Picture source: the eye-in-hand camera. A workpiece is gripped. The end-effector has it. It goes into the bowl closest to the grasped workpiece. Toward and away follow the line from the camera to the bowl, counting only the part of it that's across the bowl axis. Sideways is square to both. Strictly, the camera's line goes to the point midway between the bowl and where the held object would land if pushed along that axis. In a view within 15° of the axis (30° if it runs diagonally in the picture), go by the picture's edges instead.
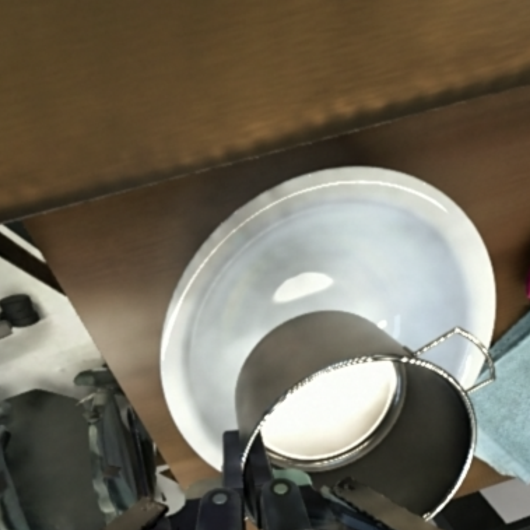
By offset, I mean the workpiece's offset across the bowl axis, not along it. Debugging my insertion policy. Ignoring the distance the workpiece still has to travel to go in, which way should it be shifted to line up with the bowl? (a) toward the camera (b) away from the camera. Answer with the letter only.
b
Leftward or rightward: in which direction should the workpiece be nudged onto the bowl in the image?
Rightward
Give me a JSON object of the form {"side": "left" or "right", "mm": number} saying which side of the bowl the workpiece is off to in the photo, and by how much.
{"side": "left", "mm": 16.0}
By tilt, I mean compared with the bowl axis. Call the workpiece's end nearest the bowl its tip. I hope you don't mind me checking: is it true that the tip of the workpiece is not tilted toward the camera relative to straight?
Yes
